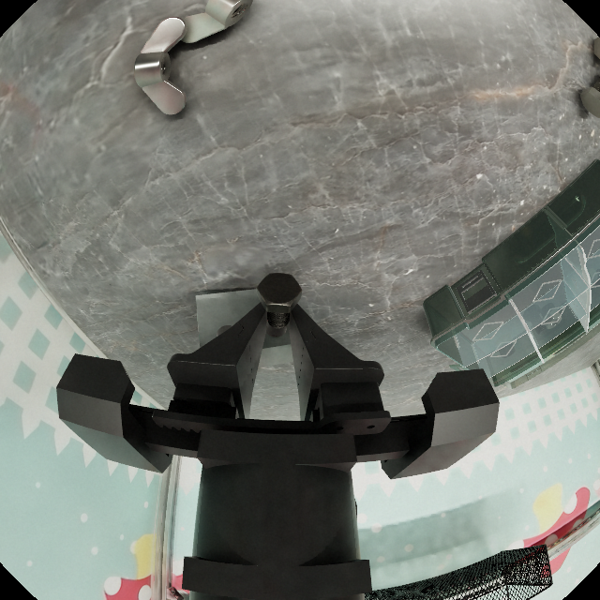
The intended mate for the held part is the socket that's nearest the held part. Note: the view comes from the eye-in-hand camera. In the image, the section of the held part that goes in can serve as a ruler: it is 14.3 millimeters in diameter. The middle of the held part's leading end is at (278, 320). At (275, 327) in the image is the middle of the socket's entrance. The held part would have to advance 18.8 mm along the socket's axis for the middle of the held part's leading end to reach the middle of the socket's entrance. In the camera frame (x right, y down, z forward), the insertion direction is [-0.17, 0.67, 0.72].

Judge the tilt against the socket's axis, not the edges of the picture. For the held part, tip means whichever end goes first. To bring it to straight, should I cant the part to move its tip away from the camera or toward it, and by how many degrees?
Tip toward the camera, 7.6°

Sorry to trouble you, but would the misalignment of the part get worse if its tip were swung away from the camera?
Yes

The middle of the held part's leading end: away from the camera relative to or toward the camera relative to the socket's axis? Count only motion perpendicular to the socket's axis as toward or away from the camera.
toward

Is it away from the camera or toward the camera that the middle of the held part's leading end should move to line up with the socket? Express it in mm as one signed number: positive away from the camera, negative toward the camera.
8

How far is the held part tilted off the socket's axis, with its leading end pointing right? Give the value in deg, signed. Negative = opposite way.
4.3
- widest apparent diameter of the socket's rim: 22 px
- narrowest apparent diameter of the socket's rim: 18 px
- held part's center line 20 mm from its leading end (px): (279, 302)
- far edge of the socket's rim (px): (276, 319)
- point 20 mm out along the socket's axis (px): (278, 309)
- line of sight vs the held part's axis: 31.4°
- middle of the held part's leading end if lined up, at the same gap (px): (278, 310)
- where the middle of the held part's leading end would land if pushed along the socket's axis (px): (275, 337)
